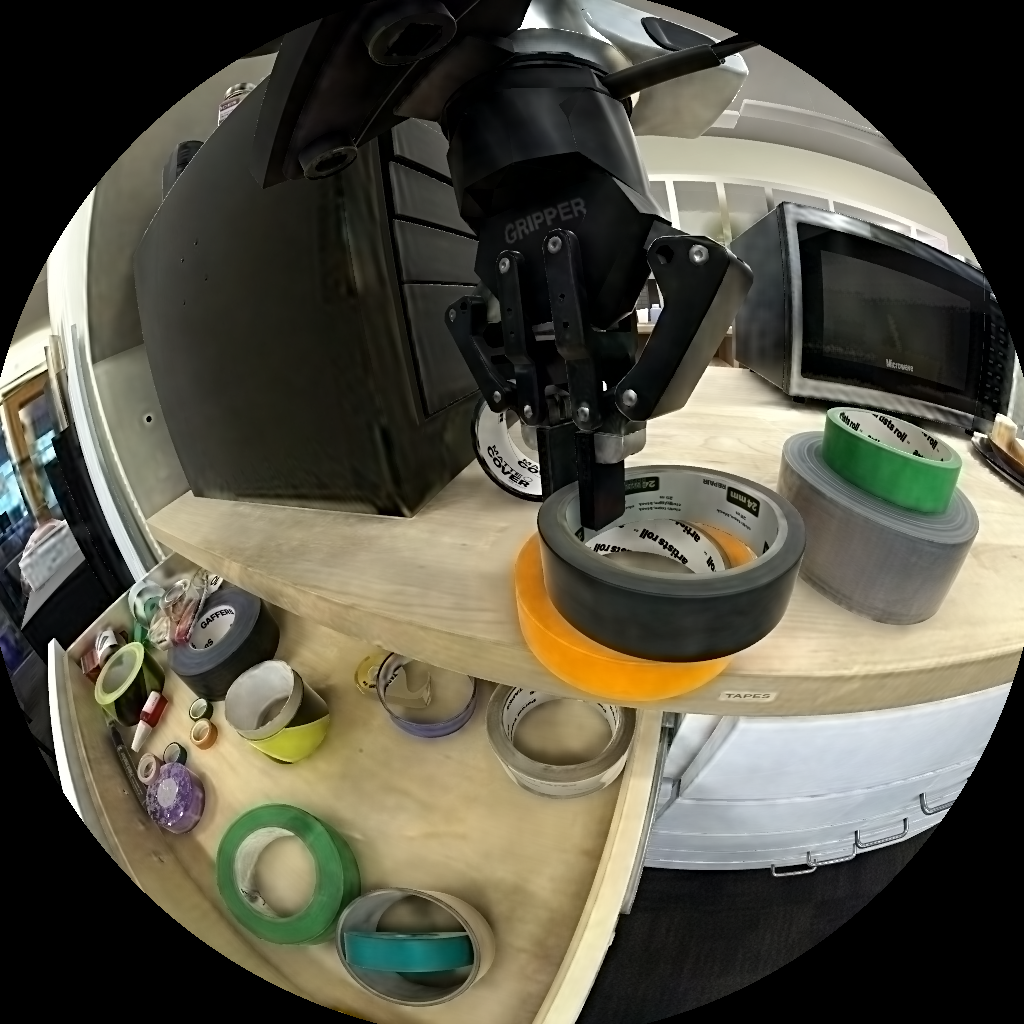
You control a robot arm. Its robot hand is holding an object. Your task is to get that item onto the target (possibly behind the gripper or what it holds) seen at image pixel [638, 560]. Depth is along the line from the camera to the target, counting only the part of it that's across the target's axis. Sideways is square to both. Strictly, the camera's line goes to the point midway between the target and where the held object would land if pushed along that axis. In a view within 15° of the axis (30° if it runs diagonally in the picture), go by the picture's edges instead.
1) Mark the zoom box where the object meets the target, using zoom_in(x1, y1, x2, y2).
zoom_in(390, 280, 1020, 910)
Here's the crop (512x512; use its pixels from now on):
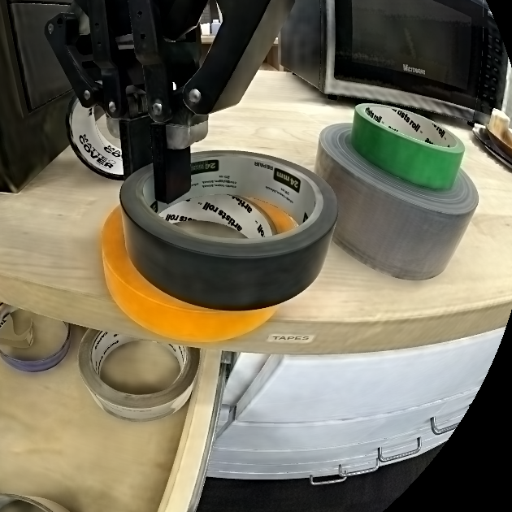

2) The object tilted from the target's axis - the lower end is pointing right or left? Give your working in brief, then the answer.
Lower end at (226, 233)
20 mm back along its center line: (229, 194)
If it were straight, that would be at (231, 196)
The difference has a component of 1.9 px left
At about 2.29 px/mm, that's 1.9 / 2.29 = 0.8 mm
Its top leans asin(0.8 / 20) = 2° that way, so its lower end points right
So: Right

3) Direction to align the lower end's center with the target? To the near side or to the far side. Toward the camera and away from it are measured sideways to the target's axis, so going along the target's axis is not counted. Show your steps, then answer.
Lower end at (226, 233), target at (202, 227)
Gap along the axis ≈ 9.3 mm
Pushed straight on, it lands at (224, 248)
Its miss has a component of 18.3 px to the near side
Scale that way ≈ 1.29 px/mm
Offset = 18.3 / 1.29 = 14.2 mm
So: Far side

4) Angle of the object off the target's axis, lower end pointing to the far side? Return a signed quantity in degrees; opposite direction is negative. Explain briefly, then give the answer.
If it were straight, the object would be seen about 51° from end-on
It's seen about 56° from end-on
Its top leans 56 - 51 = 5° to the far side, so its lower end points to the near side
So: -5

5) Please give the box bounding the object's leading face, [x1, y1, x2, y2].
[125, 188, 324, 312]

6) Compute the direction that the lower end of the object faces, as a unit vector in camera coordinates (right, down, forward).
[0.14, 0.90, 0.41]

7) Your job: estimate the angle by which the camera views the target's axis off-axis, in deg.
52°

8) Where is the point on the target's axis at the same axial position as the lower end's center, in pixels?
(203, 213)

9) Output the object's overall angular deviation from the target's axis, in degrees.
5°
